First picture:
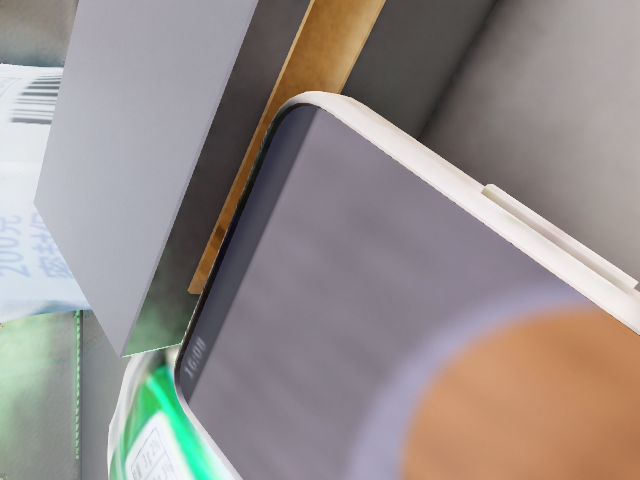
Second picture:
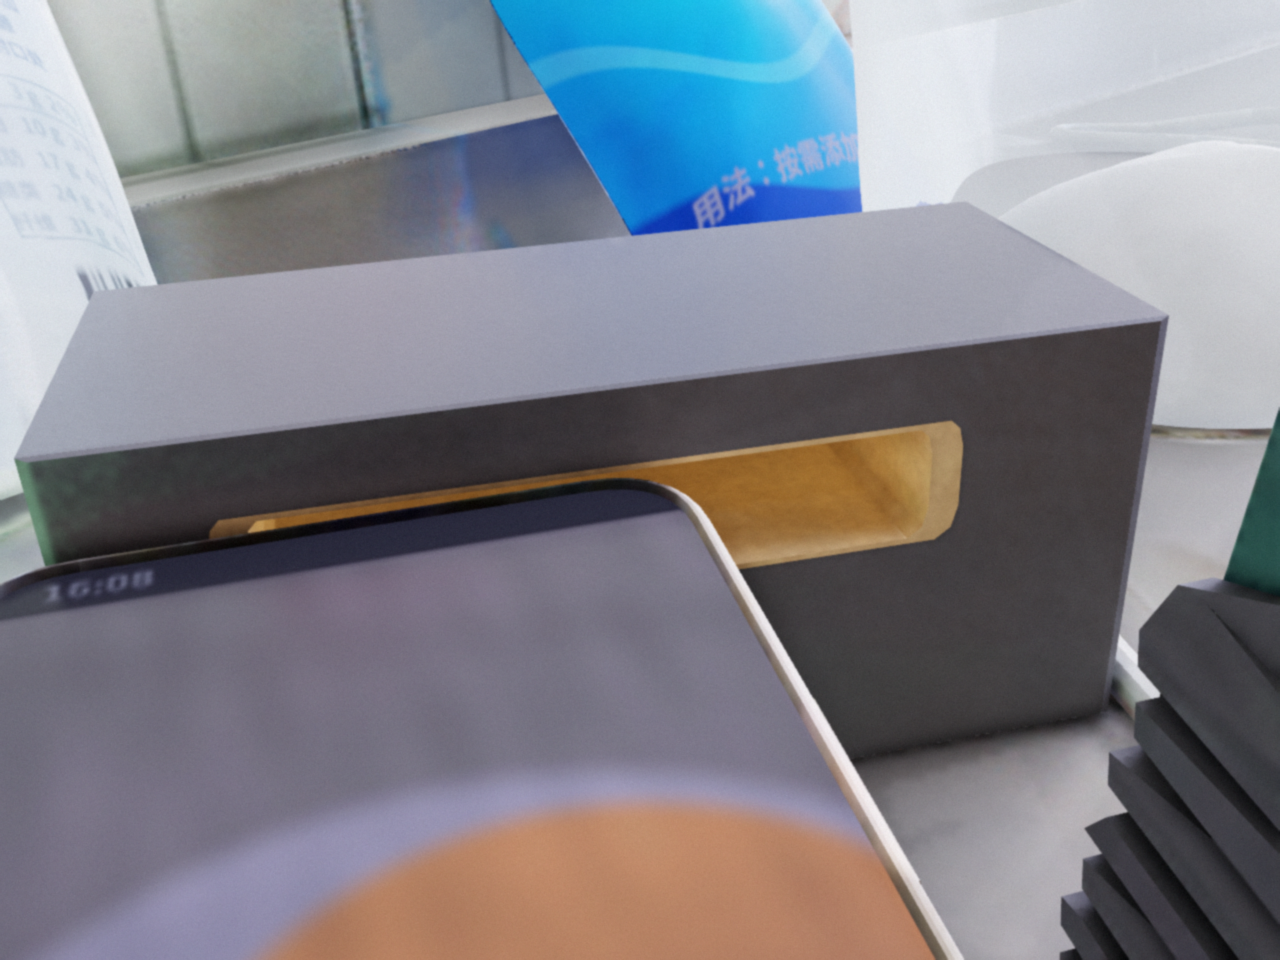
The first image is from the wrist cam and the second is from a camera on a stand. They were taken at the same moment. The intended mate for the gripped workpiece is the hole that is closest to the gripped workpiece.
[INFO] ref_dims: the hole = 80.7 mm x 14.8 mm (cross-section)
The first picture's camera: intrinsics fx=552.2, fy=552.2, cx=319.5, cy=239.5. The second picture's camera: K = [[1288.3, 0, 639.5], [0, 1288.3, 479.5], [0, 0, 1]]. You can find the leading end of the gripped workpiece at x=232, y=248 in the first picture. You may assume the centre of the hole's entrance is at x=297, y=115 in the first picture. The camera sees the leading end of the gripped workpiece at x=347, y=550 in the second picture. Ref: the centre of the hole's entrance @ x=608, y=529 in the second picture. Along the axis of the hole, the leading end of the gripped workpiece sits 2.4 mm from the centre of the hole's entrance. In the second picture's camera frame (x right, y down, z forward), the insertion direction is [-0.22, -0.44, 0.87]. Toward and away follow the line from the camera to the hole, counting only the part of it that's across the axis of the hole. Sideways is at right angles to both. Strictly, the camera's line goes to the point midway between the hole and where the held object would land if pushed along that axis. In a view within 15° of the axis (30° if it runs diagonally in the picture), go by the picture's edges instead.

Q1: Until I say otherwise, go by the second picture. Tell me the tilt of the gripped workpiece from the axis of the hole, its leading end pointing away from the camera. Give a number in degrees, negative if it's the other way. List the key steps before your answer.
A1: If it were straight, the gripped workpiece would be seen about 29° from end-on
It's seen about 34° from end-on
Its tail end leans 34 - 29 = 5° further from the camera, so its leading end points nearer to the camera
So: -5
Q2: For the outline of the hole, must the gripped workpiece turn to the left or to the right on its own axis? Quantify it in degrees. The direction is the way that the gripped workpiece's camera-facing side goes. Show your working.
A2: Across its leading end, its midline runs from x=25, y=602 to x=639, y=504
Matched to the hole, that would run from x=25, y=603 to x=639, y=503
So it's rolled about 0°
So: 0 degrees
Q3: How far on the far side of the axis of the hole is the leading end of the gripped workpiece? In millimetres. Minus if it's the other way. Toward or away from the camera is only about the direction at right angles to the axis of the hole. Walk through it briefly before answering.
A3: The second picture: leading end at x=347, y=550, hole at x=608, y=529
The first picture: leading end at x=232, y=248, hole at x=297, y=115
Let g be the gap along the axis, d the offset away from the second picture's camera, and s the offset to the right in the second picture
s ≈ -29.0 mm
In the second picture it looks -9.1 mm out along the axis: 0.51 g + 0.84 d + 0.16 s = -9.1
In the first picture it looks 7.5 mm out along the axis: 0.76 g + 0.57 d - 0.33 s = 7.5
Solving: g = 2.3 mm, d = -6.7 mm
So: -6.7
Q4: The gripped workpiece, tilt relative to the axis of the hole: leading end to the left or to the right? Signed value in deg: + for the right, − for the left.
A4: -2
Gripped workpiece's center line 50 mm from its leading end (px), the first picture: x=416, y=434
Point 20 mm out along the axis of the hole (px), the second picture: x=646, y=620
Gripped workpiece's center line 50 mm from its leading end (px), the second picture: x=395, y=903
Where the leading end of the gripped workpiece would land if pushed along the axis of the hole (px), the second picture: x=347, y=540
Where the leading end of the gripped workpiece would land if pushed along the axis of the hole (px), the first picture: x=226, y=240
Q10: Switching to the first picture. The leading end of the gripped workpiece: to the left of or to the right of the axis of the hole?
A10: Left
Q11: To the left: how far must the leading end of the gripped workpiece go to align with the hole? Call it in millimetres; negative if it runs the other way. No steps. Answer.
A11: -26.6
